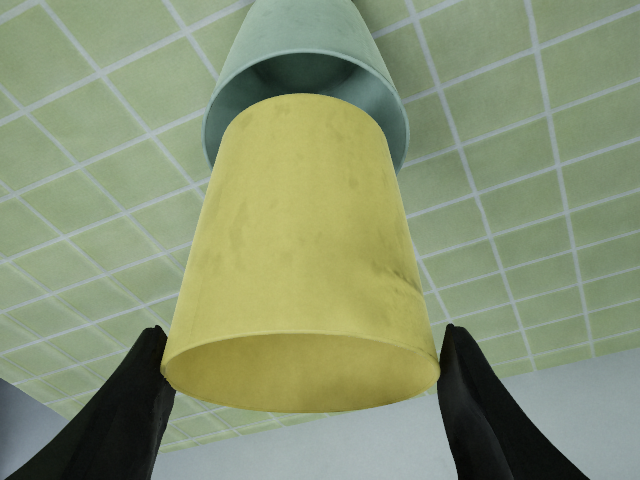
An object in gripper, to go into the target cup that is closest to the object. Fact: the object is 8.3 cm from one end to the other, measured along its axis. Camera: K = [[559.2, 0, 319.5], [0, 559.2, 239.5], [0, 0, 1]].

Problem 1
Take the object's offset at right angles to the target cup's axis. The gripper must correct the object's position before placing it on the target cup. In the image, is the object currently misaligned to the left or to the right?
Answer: To the left
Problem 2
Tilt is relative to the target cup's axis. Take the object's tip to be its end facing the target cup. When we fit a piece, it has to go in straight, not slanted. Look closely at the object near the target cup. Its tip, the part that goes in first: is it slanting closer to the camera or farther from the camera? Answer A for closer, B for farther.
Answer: A
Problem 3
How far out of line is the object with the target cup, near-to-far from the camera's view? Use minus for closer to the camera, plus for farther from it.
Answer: -5.4 mm
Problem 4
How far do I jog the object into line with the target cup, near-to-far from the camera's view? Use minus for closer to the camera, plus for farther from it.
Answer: +5.4 mm
